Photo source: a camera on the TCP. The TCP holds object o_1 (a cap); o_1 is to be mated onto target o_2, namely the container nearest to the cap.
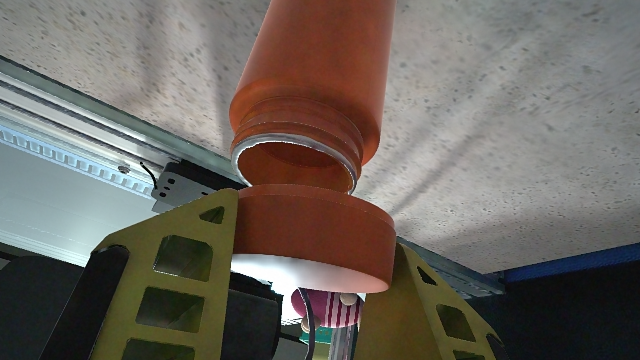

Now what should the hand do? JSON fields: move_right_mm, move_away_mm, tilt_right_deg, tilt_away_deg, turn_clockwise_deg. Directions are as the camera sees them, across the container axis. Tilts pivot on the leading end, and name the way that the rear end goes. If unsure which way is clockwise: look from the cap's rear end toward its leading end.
{"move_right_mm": -8.7, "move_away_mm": -0.2, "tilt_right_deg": -3, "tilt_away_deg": -7, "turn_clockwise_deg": 0}
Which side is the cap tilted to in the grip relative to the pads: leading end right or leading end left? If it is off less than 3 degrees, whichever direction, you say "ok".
ok
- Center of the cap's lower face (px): (312, 216)
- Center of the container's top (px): (292, 176)
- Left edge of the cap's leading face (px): (231, 202)
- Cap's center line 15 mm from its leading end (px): (304, 265)
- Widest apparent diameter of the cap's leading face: 165 px
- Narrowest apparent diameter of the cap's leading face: 51 px
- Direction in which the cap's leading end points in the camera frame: [0.15, -0.91, 0.39]
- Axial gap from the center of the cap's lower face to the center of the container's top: 1.22 cm
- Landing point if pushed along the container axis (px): (319, 182)
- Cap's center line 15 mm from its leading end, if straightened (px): (302, 263)
